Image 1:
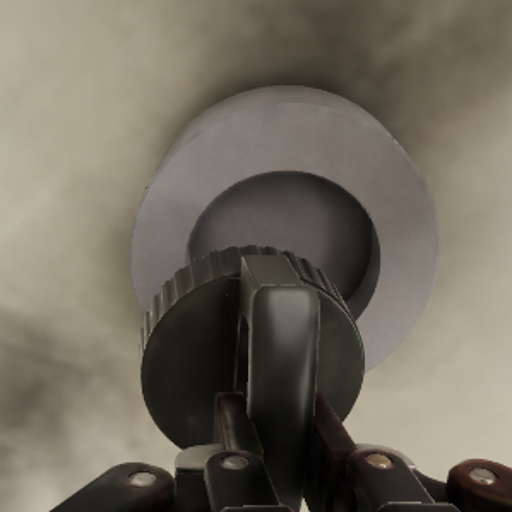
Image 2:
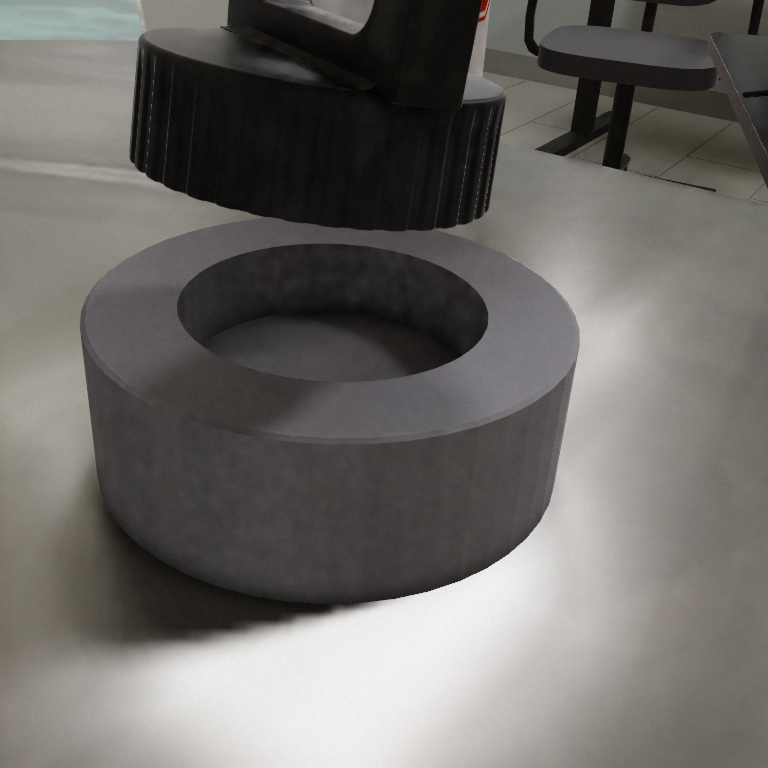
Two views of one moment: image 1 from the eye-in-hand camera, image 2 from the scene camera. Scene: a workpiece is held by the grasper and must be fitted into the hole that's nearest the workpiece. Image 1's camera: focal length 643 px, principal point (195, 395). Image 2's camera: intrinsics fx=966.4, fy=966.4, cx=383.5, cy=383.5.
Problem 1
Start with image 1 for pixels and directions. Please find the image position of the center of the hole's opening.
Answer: (280, 270)
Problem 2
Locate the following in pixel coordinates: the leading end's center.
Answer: (244, 347)
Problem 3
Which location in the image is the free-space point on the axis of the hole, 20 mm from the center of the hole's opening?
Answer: (283, 293)
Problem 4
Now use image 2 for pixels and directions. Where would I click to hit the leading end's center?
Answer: (312, 177)
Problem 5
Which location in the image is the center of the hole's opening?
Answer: (334, 303)
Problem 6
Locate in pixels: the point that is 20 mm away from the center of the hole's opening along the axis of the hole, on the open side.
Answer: (337, 221)
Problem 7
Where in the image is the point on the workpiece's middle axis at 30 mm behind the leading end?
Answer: (333, 15)
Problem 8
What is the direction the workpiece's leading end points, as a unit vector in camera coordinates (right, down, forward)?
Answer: [-0.15, 0.90, 0.42]
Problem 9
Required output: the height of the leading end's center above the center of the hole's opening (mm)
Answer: 35 mm
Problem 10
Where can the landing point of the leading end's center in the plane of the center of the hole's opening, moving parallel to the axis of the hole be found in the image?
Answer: (309, 338)
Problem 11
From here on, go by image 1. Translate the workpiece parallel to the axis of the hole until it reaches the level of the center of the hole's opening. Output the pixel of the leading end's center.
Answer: (245, 301)
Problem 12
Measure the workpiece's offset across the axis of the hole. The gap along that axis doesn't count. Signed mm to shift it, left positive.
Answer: -13 mm
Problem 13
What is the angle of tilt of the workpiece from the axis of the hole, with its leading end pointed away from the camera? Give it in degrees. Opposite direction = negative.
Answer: 2
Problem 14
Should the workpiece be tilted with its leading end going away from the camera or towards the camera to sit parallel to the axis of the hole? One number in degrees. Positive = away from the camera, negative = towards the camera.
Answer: -2
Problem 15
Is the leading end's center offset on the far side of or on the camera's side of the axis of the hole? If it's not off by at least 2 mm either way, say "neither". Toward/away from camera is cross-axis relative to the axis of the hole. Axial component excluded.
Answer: Far side
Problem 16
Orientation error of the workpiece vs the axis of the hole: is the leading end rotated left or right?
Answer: Left
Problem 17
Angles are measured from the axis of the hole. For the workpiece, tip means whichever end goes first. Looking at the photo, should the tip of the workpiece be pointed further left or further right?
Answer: It should be pointed further right.
